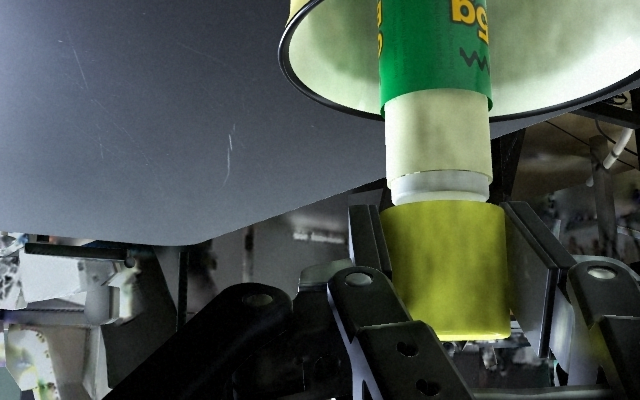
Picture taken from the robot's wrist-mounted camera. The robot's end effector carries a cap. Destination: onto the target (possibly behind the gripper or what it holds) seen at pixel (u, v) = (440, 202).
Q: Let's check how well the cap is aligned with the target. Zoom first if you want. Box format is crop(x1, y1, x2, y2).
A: crop(310, 100, 610, 400)
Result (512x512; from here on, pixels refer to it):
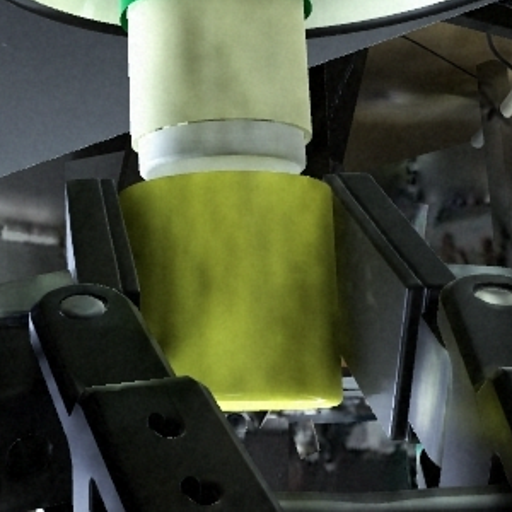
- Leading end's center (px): (222, 195)
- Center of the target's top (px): (222, 174)
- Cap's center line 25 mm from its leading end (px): (229, 371)
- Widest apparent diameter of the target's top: 166 px
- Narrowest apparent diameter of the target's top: 36 px
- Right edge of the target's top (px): (307, 170)
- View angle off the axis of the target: 77°
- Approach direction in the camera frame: [0.00, -0.97, 0.23]
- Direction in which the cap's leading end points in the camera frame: [0.00, -0.97, 0.24]
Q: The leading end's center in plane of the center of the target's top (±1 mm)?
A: No
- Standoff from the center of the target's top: 4.9 mm
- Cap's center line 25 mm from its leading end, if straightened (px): (230, 371)
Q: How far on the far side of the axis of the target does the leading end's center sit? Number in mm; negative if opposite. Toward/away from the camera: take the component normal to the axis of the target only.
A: -7.9
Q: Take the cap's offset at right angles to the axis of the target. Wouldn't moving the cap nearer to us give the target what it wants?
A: No
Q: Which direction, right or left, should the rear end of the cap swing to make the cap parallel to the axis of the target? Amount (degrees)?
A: 0°
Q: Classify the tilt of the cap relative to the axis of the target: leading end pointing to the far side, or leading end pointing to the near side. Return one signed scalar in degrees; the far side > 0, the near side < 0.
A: 1
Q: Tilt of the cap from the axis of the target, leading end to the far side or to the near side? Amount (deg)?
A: Far side, 1°
